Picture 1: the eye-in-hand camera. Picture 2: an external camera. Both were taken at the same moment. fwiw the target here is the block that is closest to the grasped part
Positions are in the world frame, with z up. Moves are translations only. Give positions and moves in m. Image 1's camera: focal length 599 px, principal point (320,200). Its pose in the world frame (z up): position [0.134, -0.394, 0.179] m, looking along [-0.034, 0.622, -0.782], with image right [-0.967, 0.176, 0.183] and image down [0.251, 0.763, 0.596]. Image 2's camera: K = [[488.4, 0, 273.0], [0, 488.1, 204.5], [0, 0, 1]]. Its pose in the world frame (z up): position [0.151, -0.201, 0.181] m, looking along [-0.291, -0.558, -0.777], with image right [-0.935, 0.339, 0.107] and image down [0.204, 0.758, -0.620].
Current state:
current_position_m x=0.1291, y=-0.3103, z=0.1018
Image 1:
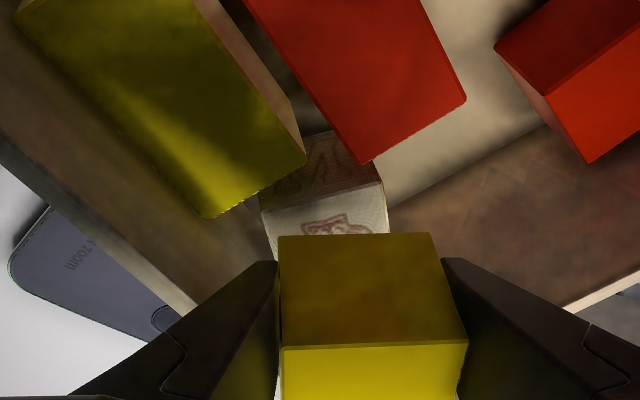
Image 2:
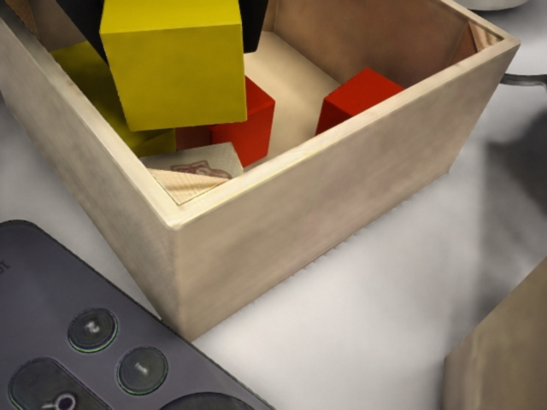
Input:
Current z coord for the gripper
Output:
0.1018
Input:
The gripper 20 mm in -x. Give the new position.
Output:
x=0.1091, y=-0.3103, z=0.1018
